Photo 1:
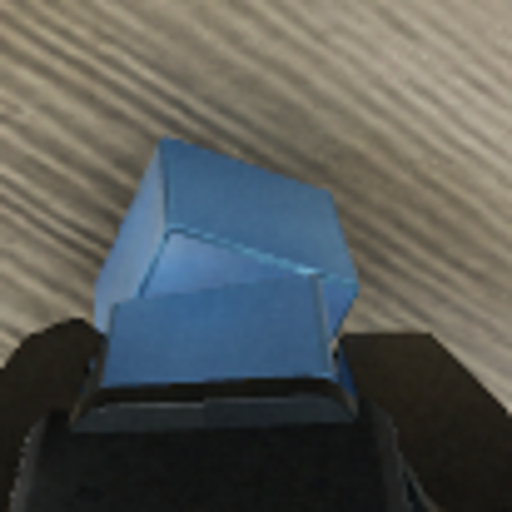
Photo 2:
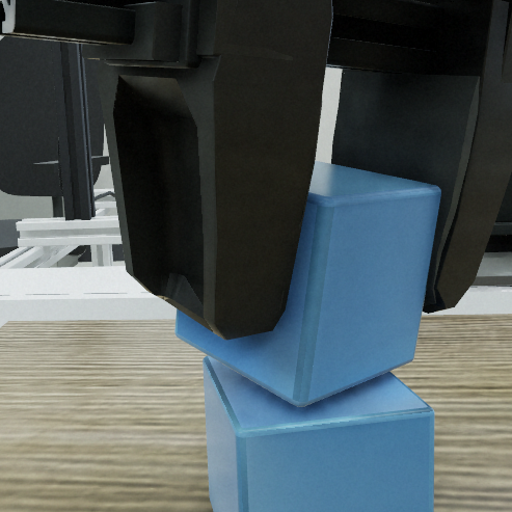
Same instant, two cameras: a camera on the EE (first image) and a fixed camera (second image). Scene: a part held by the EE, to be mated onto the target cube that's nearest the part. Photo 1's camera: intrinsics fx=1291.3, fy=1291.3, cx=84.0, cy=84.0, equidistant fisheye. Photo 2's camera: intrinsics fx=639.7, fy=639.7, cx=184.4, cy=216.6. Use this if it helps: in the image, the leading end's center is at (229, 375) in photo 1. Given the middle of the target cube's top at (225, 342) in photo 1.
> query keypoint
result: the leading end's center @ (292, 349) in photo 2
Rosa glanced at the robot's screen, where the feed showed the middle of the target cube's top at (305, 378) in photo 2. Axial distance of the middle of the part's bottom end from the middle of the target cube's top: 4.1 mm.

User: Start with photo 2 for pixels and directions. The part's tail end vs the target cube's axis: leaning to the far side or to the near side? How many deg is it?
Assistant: Near side, 3°
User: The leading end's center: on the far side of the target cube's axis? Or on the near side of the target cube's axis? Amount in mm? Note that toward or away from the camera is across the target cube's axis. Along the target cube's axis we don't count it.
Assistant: Far side, 2.0 mm
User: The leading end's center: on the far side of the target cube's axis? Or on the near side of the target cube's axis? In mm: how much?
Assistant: Far side, 2.0 mm
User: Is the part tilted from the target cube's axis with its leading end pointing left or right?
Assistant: Left
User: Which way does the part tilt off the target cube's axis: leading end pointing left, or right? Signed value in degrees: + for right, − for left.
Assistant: -8
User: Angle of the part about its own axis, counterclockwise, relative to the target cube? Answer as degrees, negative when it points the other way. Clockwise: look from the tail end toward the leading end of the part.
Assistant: 32
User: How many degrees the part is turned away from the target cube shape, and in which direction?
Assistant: 32° counterclockwise
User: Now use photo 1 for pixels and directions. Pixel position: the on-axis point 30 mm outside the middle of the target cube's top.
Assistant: (242, 479)
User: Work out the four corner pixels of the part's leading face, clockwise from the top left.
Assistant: (107, 300), (319, 268), (344, 444), (145, 472)
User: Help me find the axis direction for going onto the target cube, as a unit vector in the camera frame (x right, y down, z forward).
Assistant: [0.02, -0.39, 0.92]
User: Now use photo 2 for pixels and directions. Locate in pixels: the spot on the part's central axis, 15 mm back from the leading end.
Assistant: (303, 264)
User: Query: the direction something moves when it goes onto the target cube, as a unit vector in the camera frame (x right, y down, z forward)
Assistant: [0.05, 0.99, 0.15]
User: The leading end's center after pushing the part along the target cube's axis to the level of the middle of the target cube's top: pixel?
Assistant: (292, 373)
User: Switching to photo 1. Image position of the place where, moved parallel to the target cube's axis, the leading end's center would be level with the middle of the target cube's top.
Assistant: (227, 358)
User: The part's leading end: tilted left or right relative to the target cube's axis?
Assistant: Right
